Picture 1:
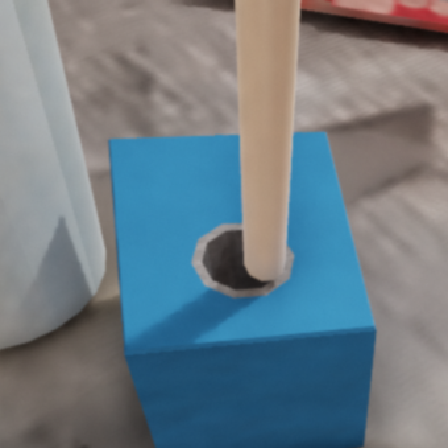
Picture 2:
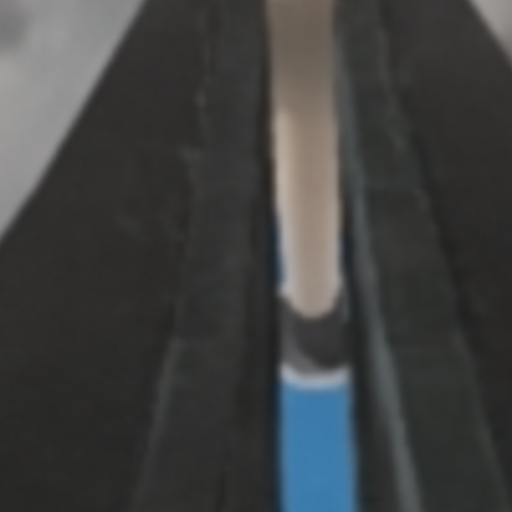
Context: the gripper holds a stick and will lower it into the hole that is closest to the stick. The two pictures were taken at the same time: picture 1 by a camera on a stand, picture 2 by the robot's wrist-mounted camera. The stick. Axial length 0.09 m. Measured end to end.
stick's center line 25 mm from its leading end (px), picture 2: (310, 236)
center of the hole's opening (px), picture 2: (316, 329)
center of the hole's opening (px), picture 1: (243, 258)
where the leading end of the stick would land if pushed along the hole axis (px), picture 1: (265, 275)
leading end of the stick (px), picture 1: (264, 265)
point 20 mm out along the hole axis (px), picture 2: (289, 333)
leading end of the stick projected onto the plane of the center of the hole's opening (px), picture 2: (314, 295)
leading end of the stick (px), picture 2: (312, 294)
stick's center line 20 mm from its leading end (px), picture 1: (266, 159)
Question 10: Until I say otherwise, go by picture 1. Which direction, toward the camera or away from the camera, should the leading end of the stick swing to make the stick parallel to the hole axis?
toward
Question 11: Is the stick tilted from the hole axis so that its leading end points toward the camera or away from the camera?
away
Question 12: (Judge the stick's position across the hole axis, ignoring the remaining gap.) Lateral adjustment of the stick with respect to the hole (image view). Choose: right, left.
Left
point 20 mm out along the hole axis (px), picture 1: (228, 119)
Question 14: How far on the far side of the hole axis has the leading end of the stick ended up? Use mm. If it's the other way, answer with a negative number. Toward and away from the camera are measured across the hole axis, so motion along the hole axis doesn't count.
-3
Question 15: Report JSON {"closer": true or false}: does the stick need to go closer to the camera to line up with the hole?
{"closer": false}
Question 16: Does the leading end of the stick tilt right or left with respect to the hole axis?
left
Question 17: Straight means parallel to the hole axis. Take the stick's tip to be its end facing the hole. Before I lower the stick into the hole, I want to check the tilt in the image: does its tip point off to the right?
No
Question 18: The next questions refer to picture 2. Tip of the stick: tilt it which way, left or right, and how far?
6° to the right
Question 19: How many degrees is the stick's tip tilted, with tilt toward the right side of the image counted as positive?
-6°
